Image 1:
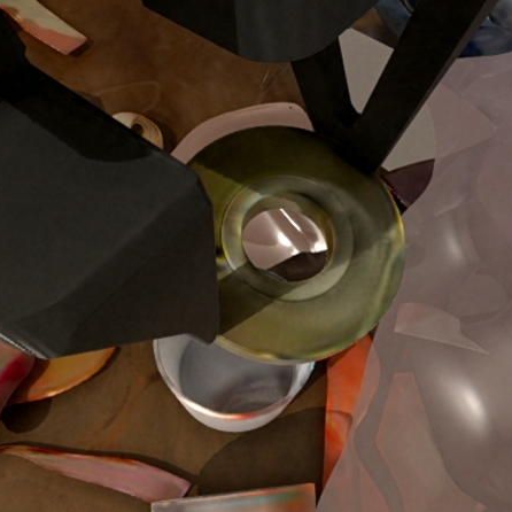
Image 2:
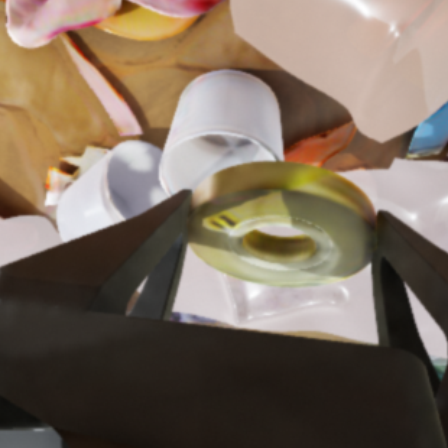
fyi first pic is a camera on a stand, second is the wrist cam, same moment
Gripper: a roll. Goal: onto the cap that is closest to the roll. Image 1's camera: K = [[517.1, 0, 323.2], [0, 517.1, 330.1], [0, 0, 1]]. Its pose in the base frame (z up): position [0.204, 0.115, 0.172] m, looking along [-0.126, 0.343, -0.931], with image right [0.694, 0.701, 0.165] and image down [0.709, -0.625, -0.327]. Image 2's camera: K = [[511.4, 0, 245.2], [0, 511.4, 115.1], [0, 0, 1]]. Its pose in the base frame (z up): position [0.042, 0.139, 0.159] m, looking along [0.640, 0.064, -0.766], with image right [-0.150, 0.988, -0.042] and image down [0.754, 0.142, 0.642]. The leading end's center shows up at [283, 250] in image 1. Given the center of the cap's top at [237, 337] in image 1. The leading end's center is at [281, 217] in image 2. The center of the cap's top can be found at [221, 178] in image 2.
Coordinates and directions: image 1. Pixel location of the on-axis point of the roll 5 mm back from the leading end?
[286, 243]
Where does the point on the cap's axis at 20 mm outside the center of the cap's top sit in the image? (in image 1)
[238, 310]
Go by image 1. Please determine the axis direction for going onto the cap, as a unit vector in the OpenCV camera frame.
[-0.16, 0.33, 0.93]
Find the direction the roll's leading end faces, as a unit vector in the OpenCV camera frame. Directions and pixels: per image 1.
[-0.22, 0.20, 0.95]
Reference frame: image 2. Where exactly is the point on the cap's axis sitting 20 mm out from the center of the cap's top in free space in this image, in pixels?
[216, 225]
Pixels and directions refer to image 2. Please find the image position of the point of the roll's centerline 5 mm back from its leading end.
[280, 231]
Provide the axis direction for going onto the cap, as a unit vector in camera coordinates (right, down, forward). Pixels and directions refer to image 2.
[0.04, -0.64, 0.77]
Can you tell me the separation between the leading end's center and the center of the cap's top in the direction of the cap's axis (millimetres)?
17.7
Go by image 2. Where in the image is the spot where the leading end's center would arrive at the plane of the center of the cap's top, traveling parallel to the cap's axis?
[280, 176]
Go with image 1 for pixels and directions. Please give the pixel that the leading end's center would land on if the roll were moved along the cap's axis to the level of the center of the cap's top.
[277, 280]
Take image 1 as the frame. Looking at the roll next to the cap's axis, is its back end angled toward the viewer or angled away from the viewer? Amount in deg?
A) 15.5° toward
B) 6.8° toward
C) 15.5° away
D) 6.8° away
B
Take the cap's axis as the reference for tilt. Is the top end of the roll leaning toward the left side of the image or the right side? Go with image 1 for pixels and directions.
Right side
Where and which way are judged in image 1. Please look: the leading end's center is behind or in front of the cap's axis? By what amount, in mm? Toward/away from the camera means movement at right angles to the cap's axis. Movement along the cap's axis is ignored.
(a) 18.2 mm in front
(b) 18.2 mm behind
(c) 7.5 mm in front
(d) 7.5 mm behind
b
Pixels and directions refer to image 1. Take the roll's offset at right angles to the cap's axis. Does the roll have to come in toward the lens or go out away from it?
in
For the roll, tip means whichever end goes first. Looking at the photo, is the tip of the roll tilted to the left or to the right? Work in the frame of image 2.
To the right.
